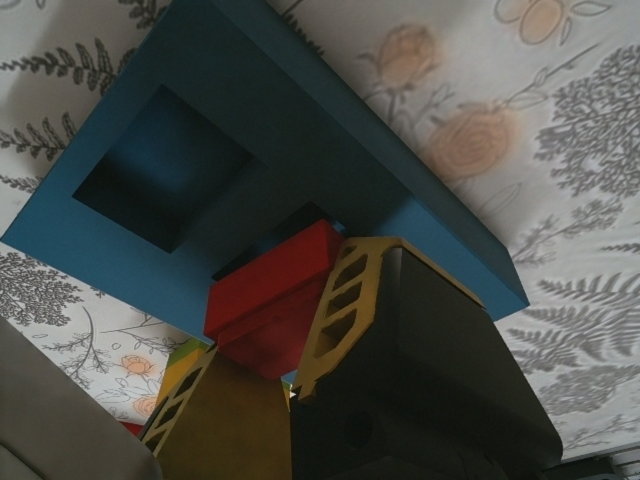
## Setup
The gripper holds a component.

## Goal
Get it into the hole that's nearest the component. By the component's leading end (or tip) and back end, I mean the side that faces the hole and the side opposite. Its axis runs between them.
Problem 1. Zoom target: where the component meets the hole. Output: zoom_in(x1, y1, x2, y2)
zoom_in(120, 10, 470, 360)
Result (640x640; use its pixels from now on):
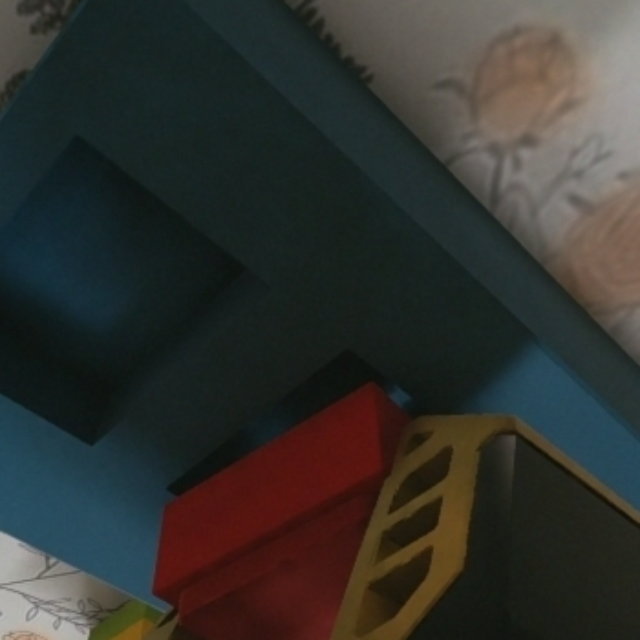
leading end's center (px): [318, 492]
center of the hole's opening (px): [318, 471]
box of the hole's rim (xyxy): [164, 347, 480, 565]
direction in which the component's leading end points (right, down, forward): [-0.07, -0.70, 0.71]
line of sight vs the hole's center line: 48 deg
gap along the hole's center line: 5.4 mm
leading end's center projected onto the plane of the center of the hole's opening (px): [320, 470]
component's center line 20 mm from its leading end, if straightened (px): [312, 583]
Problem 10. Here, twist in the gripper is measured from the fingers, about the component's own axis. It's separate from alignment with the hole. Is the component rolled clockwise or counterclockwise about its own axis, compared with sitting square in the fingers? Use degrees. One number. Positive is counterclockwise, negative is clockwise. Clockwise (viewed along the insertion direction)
-8
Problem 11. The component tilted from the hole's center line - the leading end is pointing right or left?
left
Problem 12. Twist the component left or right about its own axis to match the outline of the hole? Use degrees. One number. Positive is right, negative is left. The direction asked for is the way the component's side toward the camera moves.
-8
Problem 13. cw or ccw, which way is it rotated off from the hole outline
cw
